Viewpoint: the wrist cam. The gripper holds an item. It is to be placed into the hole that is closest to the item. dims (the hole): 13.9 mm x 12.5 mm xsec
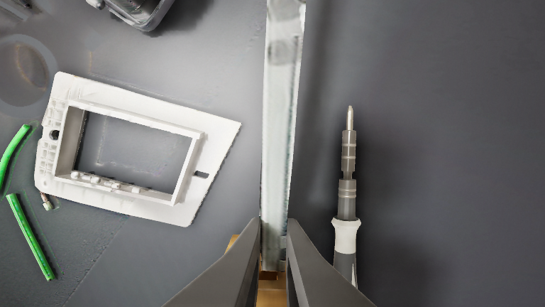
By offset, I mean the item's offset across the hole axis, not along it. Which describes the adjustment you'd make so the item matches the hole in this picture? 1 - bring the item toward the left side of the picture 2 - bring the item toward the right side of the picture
1
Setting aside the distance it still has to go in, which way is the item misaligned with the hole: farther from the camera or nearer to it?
Farther
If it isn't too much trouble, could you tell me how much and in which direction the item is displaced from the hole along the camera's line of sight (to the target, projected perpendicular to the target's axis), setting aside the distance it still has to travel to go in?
2 mm away from the camera
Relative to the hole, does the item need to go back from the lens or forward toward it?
Forward toward the lens, 2 mm.
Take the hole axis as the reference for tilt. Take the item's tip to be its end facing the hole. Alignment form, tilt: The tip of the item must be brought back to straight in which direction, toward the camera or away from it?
The tip must be brought back 18.6° toward the camera.
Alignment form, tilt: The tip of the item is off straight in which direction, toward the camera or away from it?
The tip is off straight by 18.6° away from the camera.
